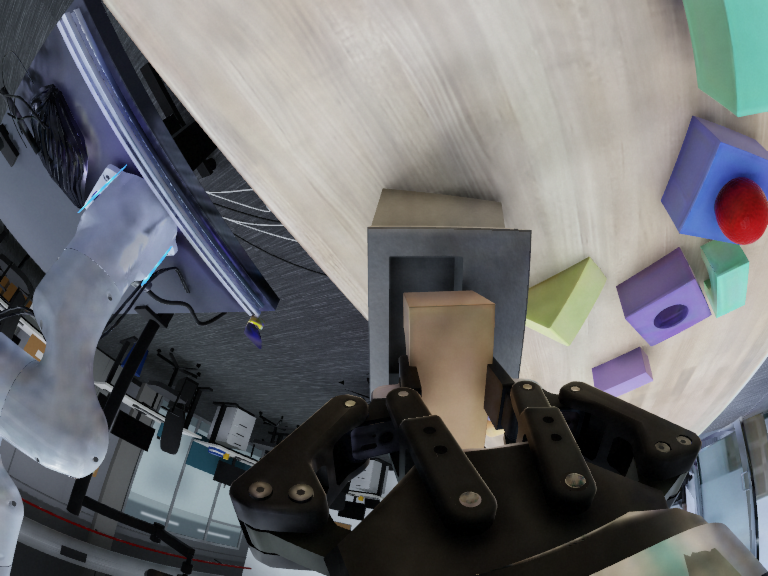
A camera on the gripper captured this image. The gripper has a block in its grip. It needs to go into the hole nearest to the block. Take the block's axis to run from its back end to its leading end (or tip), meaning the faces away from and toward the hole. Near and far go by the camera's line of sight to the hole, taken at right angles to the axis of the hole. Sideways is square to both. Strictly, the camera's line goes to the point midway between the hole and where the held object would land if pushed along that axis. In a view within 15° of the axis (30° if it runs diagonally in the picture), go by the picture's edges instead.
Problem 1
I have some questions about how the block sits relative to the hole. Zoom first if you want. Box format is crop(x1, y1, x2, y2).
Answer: crop(310, 200, 630, 520)
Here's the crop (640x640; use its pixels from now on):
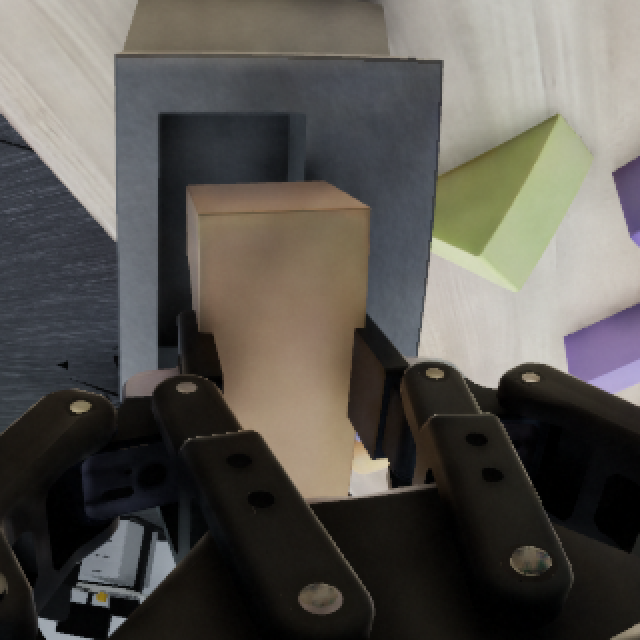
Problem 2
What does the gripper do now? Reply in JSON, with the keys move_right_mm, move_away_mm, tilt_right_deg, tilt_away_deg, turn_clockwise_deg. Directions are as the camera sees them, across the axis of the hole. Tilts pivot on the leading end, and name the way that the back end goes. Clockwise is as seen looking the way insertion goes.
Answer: {"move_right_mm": -0.7, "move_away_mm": -18.1, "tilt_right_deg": -2, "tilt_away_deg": 2, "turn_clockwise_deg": 1}
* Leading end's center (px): (254, 317)
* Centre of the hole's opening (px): (229, 254)
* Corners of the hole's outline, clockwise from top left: (157, 112), (306, 113), (292, 378), (157, 381)
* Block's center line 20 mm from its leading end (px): (267, 344)
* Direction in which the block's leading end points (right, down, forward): [-0.01, -0.15, 0.99]
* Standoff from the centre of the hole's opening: 4 mm
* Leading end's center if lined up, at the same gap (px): (231, 259)
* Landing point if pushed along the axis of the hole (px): (252, 310)
